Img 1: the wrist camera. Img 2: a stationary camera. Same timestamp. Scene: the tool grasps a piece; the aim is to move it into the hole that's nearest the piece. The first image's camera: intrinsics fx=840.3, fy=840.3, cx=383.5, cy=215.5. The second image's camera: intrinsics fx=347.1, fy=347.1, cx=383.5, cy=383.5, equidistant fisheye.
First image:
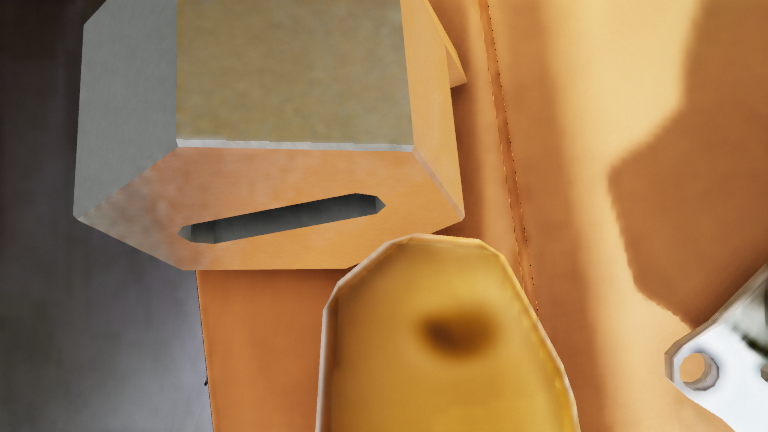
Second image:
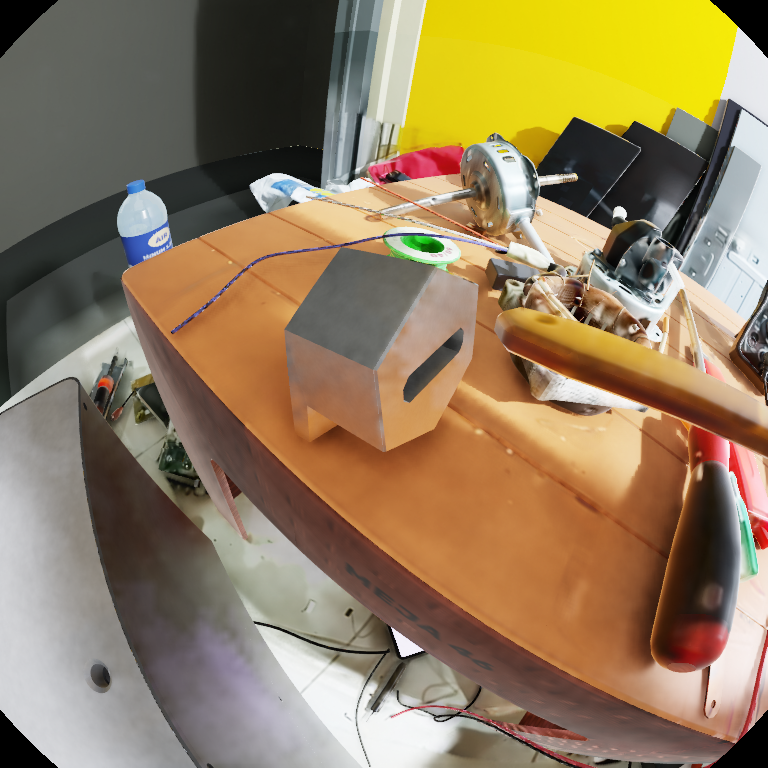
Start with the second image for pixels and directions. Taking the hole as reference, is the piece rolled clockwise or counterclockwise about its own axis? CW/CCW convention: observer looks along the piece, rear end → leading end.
Clockwise

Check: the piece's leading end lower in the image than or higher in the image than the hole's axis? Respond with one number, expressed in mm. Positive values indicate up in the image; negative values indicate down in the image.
15.5

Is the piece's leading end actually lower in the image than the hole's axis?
No

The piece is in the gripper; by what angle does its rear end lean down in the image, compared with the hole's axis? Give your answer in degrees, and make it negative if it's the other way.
0

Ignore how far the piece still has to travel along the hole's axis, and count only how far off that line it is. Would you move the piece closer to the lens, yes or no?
Yes

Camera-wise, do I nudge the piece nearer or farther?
nearer

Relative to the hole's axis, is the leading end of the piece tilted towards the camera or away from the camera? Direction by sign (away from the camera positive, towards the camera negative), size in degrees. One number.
-1

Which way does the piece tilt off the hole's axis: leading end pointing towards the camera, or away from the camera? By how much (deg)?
1 degree towards
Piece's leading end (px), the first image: (423, 236)
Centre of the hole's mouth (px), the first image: (279, 220)
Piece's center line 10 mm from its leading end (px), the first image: (434, 324)
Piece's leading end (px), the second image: (498, 319)
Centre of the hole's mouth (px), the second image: (436, 362)
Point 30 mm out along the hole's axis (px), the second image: (554, 413)
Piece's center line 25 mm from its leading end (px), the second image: (588, 352)
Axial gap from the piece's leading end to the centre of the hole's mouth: 7.1 mm
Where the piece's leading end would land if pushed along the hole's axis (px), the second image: (474, 311)
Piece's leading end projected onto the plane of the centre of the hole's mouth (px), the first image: (418, 177)

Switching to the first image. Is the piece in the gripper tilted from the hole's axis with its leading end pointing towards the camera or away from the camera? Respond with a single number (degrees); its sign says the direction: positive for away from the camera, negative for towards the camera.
0
